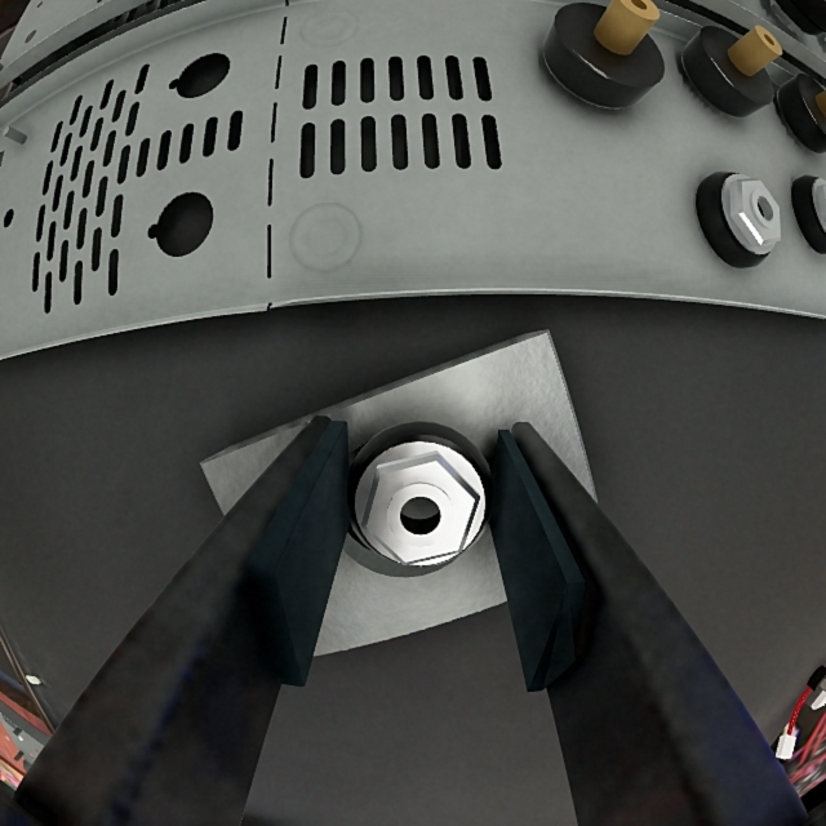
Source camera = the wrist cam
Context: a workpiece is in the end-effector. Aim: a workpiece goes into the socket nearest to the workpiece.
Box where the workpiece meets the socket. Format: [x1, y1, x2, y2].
[210, 290, 540, 620]
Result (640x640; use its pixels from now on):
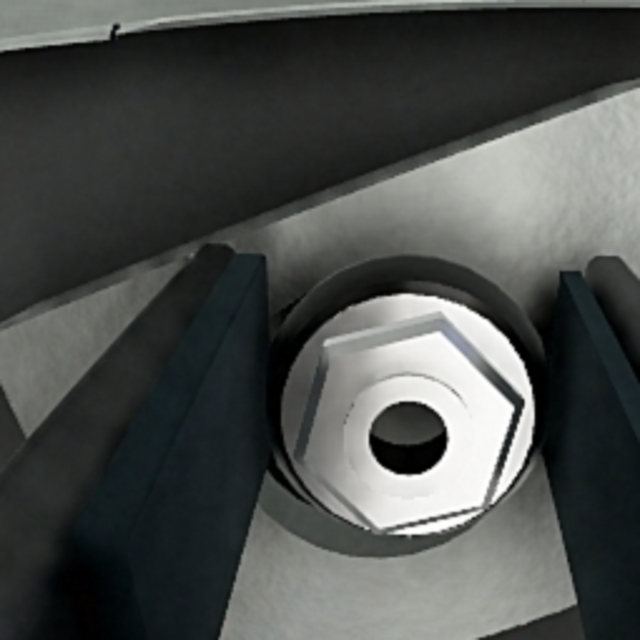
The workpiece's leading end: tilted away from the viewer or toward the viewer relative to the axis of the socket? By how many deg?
Away, 4°
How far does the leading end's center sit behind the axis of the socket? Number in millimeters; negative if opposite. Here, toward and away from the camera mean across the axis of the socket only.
-4.6
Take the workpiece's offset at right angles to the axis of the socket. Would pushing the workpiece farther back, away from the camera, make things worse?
No
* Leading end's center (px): (406,393)
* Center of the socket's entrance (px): (376,428)
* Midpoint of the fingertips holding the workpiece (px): (408,356)
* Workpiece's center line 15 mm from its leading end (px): (408,438)
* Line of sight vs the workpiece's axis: 15°
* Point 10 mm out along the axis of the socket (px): (375,465)
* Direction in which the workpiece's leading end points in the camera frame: [0.00, -0.07, 1.00]
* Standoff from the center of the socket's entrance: 2.0 mm
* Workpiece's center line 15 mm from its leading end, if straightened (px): (412,449)
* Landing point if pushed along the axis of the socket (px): (406,387)
